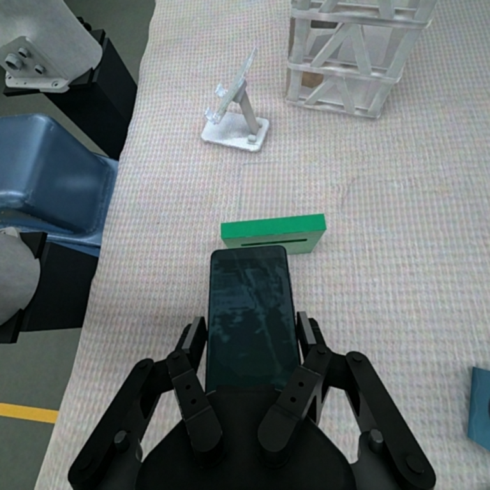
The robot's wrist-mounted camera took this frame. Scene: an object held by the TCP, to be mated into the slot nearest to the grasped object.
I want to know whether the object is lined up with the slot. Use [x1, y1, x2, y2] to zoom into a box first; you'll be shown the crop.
[140, 180, 370, 410]
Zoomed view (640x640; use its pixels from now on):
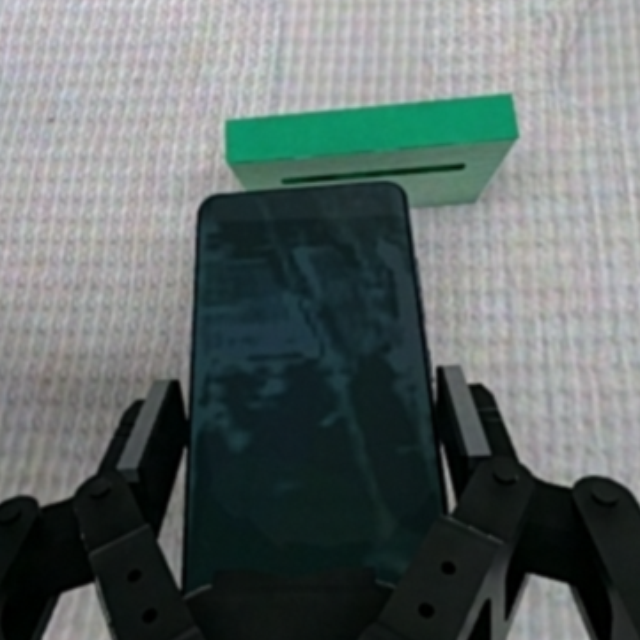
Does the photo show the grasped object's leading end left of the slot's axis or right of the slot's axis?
left
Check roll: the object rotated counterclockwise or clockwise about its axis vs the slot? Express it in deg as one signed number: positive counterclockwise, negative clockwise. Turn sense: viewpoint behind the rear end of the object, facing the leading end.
-1
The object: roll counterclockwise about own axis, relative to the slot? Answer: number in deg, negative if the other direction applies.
-1
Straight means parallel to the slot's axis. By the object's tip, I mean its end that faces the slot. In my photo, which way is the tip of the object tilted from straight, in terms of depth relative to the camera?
Away from the camera
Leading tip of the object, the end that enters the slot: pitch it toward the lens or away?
Toward the lens
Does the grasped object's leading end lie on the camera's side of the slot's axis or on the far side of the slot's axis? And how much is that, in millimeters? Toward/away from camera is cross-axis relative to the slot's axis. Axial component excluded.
Hard to tell from this view: probably between 41.0 mm to the camera's side and 30.0 mm to the camera's side. I'd look again from closer, or from another side.
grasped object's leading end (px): [300, 188]
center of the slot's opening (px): [372, 174]
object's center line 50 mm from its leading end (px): [306, 327]
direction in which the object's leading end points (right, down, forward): [-0.03, -0.89, 0.46]
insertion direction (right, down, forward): [-0.05, -0.95, 0.30]
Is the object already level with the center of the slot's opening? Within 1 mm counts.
no
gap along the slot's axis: 13.7 mm
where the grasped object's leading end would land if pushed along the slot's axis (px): [298, 152]
